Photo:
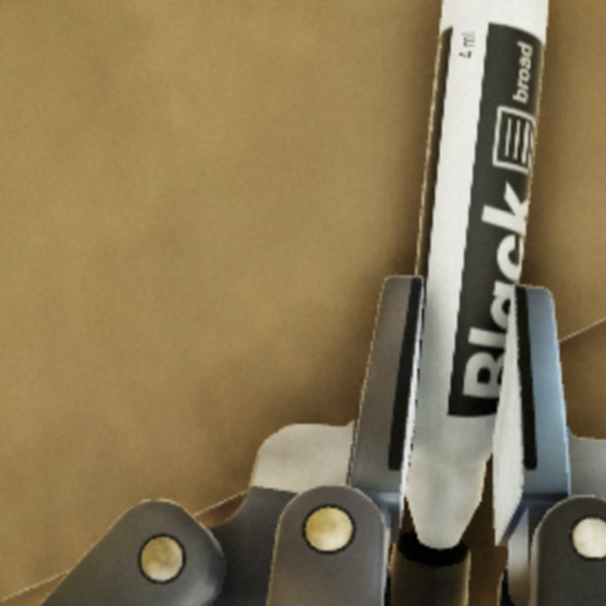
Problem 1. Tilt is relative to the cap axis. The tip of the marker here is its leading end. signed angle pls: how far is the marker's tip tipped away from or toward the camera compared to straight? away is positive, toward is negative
+4°

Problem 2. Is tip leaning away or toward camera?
away

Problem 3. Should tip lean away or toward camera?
toward

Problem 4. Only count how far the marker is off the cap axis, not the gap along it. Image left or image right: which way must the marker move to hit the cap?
Image left

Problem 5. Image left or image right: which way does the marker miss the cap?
Image right
